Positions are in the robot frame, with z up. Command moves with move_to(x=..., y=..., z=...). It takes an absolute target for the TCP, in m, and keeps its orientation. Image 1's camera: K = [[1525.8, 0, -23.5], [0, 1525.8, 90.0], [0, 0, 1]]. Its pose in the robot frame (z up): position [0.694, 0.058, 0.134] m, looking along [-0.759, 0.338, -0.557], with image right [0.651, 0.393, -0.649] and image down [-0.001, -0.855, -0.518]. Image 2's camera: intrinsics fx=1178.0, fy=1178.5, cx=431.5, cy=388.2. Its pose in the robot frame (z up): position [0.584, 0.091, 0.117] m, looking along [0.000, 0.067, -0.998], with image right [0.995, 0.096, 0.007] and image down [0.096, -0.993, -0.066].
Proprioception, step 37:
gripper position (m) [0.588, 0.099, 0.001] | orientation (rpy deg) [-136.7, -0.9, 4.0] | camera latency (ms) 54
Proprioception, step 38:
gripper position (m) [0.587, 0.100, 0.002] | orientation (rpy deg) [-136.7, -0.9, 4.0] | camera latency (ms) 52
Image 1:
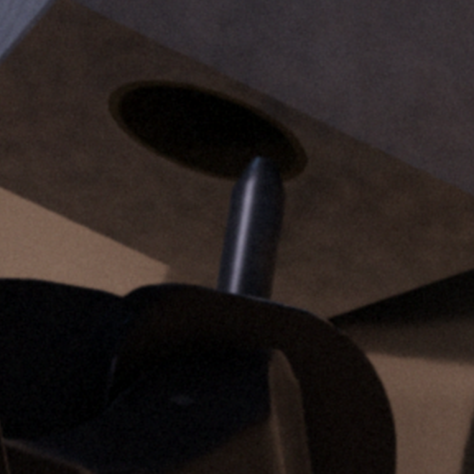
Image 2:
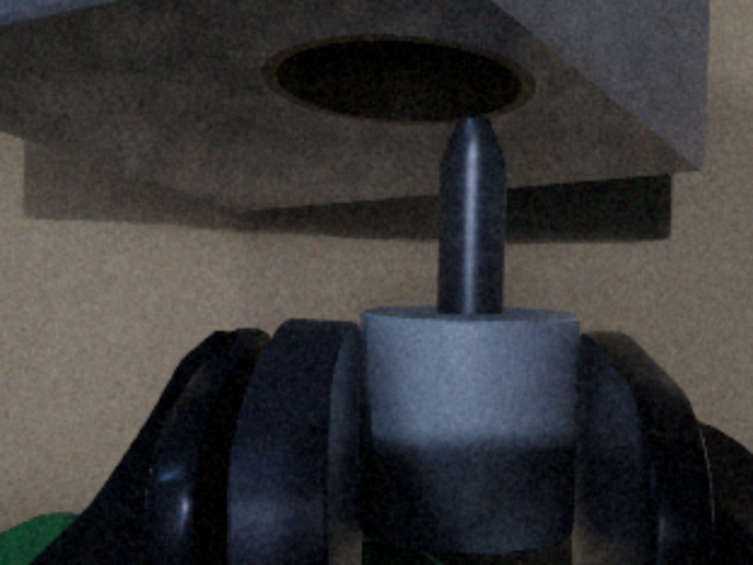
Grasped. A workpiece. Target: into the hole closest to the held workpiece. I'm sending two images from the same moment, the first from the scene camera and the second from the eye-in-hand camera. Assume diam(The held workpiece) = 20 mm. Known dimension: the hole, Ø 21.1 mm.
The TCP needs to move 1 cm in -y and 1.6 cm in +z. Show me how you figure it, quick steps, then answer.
Now at [0.587, 0.100, 0.002]
Move by [0.000, -0.010, 0.016]
x: 0.587 + 0.000 = 0.587
y: 0.100 - 0.010 = 0.090
z: 0.002 + 0.016 = 0.018
Final answer: move_to(x=0.587, y=0.090, z=0.018)

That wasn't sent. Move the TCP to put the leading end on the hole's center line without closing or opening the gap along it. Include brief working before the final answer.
Now at [0.587, 0.100, 0.002]
Move by [-0.007, 0.000, 0.003]
x: 0.587 - 0.007 = 0.580
y: 0.100 + 0.000 = 0.100
z: 0.002 + 0.003 = 0.005
Final answer: move_to(x=0.580, y=0.100, z=0.005)
